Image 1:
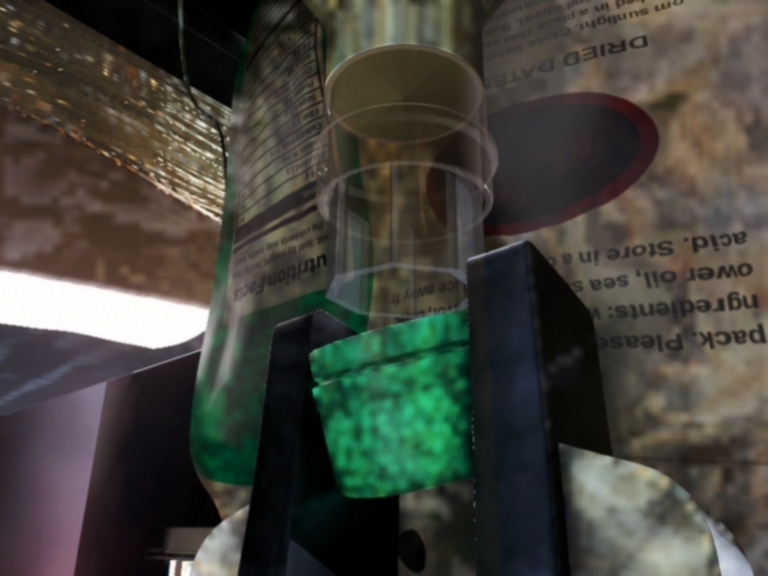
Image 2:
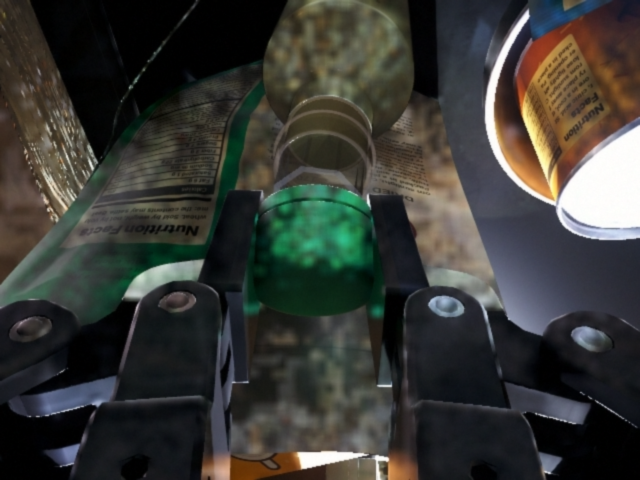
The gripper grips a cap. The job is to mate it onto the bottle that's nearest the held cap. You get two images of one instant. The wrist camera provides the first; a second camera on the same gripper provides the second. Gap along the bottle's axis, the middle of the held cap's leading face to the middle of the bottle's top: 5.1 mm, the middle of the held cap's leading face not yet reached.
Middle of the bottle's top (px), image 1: (404, 294)
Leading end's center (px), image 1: (405, 331)
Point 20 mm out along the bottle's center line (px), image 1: (404, 452)
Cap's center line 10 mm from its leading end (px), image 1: (425, 409)
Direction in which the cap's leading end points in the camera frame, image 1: [-0.24, -0.96, 0.15]
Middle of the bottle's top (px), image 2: (316, 205)
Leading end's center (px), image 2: (314, 219)
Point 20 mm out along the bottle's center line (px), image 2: (306, 267)
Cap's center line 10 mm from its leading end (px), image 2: (314, 260)
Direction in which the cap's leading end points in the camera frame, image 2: [0.01, -0.85, 0.52]
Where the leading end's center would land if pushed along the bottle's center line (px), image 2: (317, 205)
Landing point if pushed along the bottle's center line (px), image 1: (405, 293)
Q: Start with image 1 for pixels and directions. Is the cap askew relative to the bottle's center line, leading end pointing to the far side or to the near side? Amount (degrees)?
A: 12.0° to the near side
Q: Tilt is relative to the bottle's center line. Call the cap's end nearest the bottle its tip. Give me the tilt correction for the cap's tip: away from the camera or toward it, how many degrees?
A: Away from the camera, 12.0°
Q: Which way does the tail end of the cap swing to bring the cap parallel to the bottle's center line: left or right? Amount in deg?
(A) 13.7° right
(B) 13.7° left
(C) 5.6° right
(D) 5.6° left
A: B
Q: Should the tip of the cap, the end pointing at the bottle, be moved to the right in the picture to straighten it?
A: Yes
